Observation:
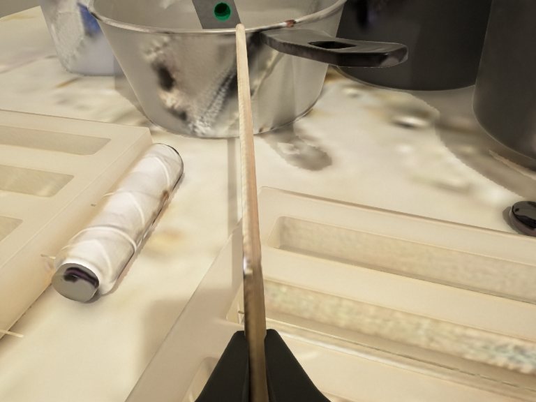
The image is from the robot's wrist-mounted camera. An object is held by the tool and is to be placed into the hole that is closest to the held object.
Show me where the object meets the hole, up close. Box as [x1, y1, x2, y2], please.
[190, 0, 290, 100]
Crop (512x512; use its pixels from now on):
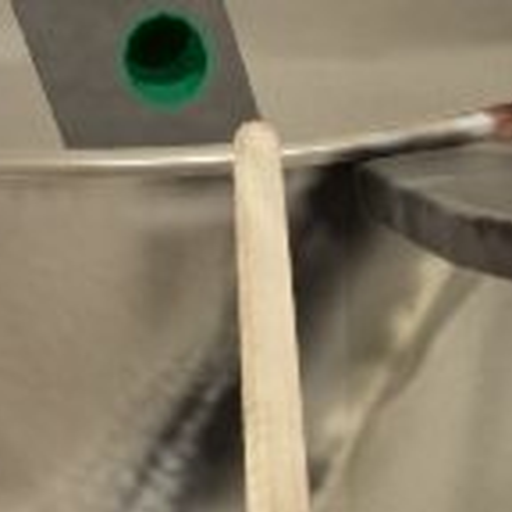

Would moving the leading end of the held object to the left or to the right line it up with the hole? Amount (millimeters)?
3.5 mm left

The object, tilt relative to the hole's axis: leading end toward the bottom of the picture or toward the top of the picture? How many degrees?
4 deg up

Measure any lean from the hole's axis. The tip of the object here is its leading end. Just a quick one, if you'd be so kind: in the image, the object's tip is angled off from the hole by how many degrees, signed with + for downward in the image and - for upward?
-4°

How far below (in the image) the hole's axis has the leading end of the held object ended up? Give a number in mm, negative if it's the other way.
-5.0

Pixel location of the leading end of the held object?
(256, 142)

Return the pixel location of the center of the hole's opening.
(166, 59)

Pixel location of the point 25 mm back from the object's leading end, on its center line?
(260, 231)

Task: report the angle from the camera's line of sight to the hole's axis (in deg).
15

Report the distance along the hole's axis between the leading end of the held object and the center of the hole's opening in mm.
Unclear from nearly end-on: about 51 to 85 mm. A look from the side would settle it.

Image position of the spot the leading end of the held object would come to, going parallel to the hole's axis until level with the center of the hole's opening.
(190, 17)

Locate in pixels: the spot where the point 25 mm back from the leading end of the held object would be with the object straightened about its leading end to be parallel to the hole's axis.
(292, 211)
